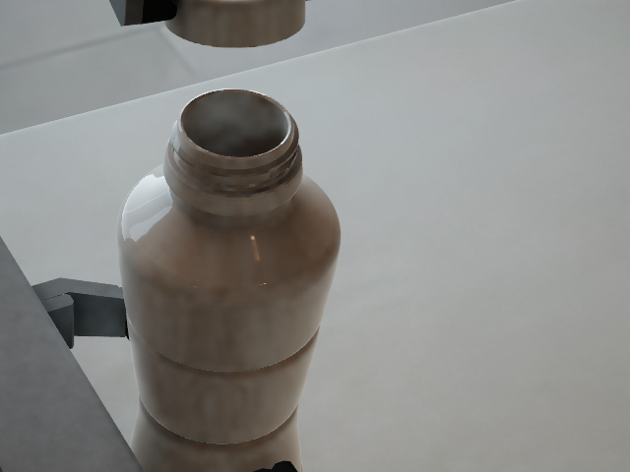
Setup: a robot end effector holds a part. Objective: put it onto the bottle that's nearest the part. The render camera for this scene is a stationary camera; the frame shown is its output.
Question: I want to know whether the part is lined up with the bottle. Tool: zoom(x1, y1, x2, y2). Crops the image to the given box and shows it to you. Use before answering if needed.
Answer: zoom(60, 0, 360, 300)
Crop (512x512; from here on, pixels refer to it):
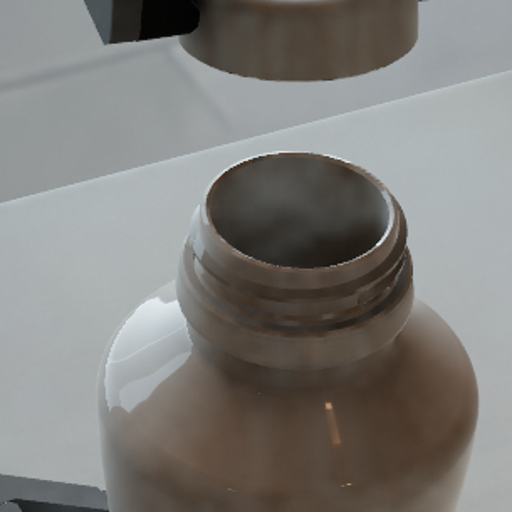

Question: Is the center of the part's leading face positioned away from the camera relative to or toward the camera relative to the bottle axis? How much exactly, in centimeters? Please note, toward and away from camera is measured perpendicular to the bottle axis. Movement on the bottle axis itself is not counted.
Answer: Away, 0.62 cm

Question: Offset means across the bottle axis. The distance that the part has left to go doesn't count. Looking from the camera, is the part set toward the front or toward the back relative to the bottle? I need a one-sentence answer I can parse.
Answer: It is set toward the back.

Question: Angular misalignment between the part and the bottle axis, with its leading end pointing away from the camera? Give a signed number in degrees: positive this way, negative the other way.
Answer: -12

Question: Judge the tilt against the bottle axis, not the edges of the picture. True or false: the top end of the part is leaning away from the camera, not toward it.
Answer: True

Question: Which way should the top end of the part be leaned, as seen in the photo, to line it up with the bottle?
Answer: Right

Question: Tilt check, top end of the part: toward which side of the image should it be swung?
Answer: Right

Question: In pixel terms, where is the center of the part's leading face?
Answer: (298, 34)

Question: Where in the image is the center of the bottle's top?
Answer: (299, 209)

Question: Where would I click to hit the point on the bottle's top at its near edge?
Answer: (296, 273)

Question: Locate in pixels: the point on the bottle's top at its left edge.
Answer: (198, 202)

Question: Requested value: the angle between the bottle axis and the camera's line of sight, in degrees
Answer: 52 degrees

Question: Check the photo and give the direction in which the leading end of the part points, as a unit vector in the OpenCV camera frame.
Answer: [-0.02, 0.87, 0.50]

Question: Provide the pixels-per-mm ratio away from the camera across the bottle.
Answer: 3.7

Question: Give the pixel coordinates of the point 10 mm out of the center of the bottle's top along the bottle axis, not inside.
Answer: (302, 161)

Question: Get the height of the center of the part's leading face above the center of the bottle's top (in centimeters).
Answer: 3.05 cm

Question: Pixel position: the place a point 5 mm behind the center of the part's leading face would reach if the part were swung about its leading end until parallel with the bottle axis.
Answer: (299, 8)

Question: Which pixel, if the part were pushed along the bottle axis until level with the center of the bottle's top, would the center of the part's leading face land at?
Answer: (289, 185)
